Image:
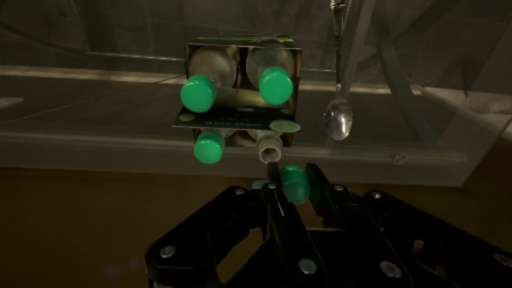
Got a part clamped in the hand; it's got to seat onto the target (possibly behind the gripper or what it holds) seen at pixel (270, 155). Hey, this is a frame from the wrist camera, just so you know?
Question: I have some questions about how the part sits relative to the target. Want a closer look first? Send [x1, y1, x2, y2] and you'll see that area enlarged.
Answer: [250, 120, 350, 220]
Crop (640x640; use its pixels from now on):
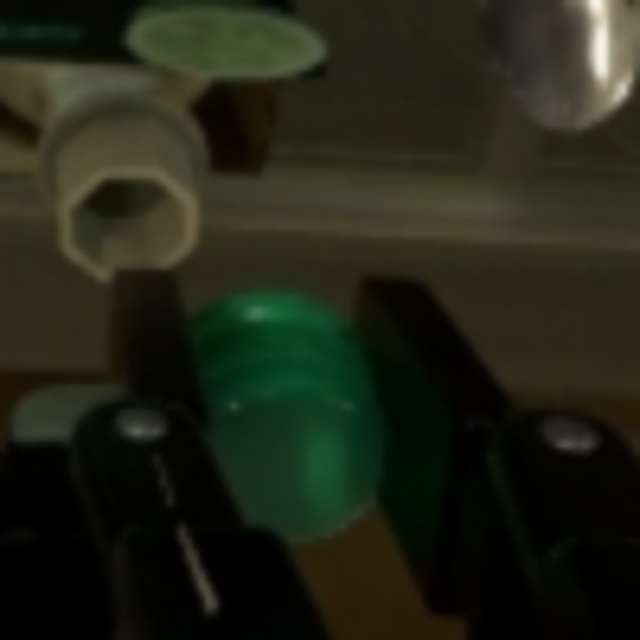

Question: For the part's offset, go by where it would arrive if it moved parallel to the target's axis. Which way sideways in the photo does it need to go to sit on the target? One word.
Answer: left

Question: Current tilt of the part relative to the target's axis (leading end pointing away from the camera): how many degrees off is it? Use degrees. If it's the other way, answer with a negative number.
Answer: -1
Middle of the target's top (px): (128, 226)
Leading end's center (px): (257, 370)
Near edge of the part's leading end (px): (246, 289)
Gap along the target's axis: 32.3 mm
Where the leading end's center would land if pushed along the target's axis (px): (223, 216)
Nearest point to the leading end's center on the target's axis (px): (146, 381)
